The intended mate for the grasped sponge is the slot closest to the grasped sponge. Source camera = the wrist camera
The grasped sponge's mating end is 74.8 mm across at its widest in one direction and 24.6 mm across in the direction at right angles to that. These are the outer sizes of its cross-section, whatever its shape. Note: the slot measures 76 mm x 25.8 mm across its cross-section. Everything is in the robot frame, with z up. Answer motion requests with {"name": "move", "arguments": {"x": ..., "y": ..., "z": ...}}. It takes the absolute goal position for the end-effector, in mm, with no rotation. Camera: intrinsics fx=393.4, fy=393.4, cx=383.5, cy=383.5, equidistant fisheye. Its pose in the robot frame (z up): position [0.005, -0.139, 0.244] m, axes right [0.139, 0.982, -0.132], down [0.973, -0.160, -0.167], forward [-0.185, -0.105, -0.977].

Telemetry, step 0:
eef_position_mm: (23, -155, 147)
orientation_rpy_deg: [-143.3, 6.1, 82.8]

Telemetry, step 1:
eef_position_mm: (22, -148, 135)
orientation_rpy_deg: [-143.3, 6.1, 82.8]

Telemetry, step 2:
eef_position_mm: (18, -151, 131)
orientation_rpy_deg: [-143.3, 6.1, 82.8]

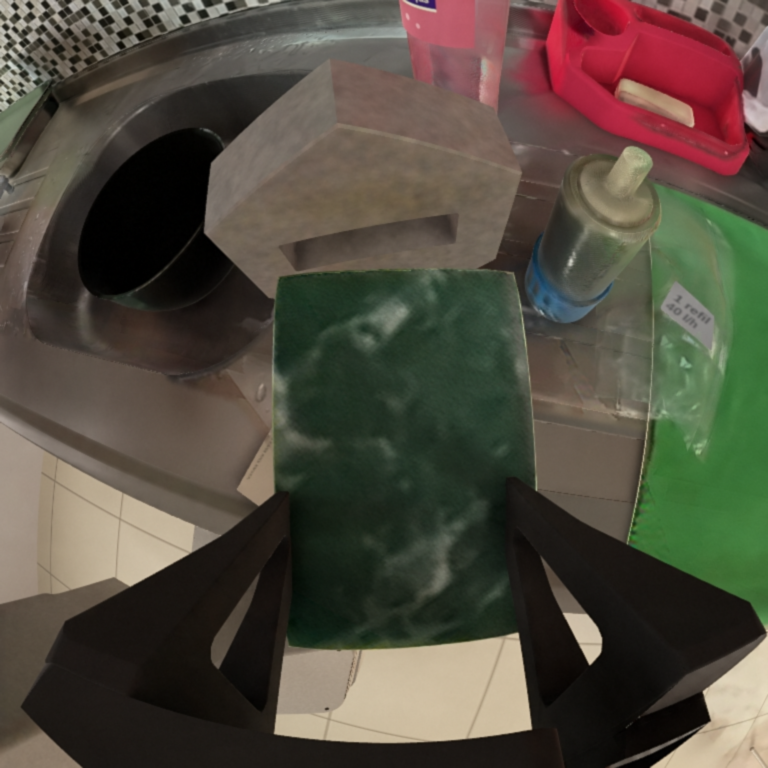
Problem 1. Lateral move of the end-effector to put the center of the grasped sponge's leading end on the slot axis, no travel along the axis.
{"name": "move", "arguments": {"x": 18, "y": -160, "z": 101}}
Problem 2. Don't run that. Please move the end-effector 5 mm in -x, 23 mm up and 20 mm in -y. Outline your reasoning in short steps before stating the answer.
Now at (18, -151, 131)
Move by (-5, -20, 23)
x: 18 - 5 = 13
y: -151 - 20 = -171
z: 131 + 23 = 154
Answer: {"name": "move", "arguments": {"x": 13, "y": -171, "z": 154}}
